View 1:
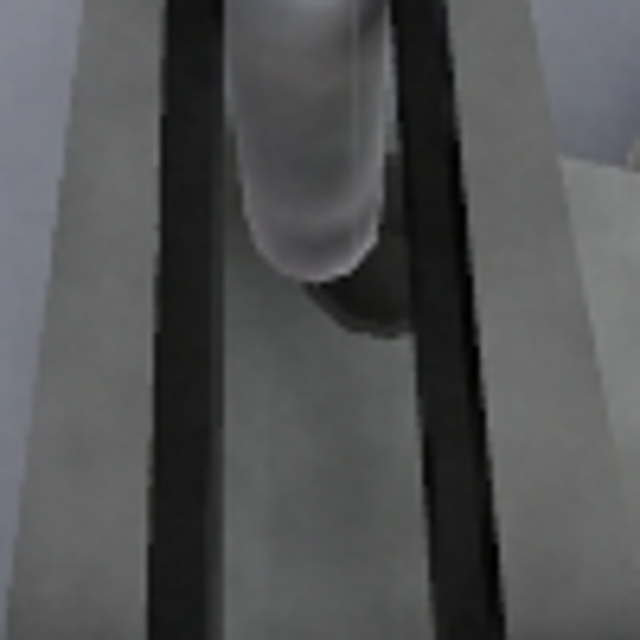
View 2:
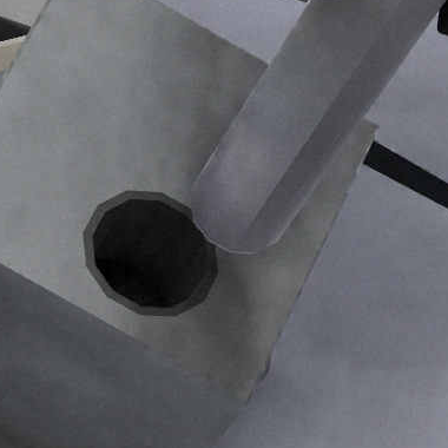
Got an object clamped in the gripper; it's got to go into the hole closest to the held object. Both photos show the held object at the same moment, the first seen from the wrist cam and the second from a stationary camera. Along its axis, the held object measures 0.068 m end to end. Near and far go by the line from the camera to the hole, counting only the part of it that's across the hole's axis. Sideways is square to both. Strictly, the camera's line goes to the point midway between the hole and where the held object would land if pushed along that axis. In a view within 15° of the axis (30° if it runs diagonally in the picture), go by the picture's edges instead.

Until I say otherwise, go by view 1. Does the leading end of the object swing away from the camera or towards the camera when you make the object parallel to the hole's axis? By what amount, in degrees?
5° towards

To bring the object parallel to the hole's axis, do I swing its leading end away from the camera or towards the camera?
towards

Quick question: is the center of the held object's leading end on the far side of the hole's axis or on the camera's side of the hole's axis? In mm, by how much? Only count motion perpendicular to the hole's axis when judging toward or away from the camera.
2 mm to the camera's side

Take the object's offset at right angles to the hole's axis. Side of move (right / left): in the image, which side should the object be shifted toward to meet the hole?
Right

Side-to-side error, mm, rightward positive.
-6 mm
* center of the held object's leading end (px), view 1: (313, 213)
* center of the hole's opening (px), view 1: (382, 240)
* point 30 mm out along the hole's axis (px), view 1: (390, 90)
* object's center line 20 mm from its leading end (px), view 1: (310, 130)
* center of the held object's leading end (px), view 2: (233, 215)
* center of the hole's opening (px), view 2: (150, 252)
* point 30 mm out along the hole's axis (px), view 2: (231, 133)
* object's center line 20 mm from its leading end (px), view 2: (295, 122)
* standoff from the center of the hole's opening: 11 mm
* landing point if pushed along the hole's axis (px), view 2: (204, 256)
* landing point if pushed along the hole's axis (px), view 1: (314, 263)
